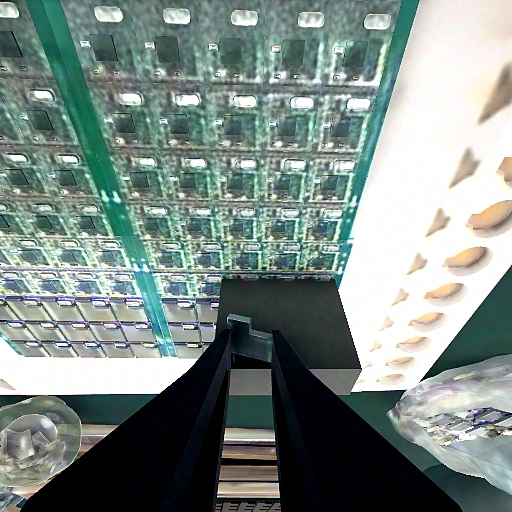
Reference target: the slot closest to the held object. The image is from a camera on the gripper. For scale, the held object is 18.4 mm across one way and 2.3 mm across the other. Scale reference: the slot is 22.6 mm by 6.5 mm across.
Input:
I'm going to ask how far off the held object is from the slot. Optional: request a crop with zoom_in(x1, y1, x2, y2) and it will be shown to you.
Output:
zoom_in(160, 260, 310, 410)
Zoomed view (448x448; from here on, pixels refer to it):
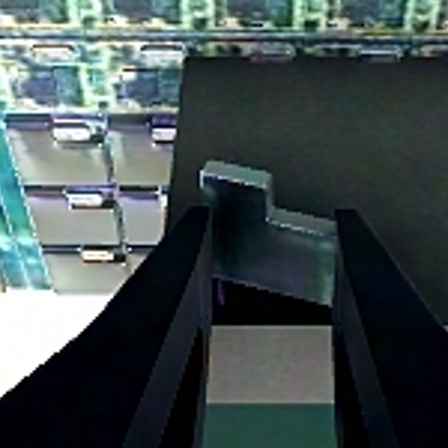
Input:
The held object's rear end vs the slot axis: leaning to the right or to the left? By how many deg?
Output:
0°
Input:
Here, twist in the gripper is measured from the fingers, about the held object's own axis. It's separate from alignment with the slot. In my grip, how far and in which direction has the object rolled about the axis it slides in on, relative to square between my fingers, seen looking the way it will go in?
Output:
16° clockwise
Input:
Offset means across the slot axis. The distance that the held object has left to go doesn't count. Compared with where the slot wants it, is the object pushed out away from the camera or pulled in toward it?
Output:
Pulled in
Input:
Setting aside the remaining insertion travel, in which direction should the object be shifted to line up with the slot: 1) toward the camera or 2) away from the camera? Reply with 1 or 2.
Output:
2
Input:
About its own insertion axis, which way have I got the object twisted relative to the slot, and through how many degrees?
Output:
Clockwise, through 16 degrees.
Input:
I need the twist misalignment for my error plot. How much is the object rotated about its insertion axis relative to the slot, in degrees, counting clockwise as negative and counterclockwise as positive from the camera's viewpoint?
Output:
-16°
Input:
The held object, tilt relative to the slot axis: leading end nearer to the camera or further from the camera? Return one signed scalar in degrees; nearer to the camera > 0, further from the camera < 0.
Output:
+8
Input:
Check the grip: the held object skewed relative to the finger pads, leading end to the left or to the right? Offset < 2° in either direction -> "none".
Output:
none
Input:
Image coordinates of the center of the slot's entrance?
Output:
(299,283)
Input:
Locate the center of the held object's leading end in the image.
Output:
(272,285)
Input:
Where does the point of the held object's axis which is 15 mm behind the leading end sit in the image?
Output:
(272,209)
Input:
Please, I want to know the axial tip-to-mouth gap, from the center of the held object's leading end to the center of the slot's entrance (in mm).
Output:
3.7 mm
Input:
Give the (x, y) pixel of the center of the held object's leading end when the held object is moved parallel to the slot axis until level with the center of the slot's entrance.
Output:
(272,299)
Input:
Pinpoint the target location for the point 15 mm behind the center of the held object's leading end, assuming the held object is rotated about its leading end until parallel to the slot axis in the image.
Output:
(272,222)
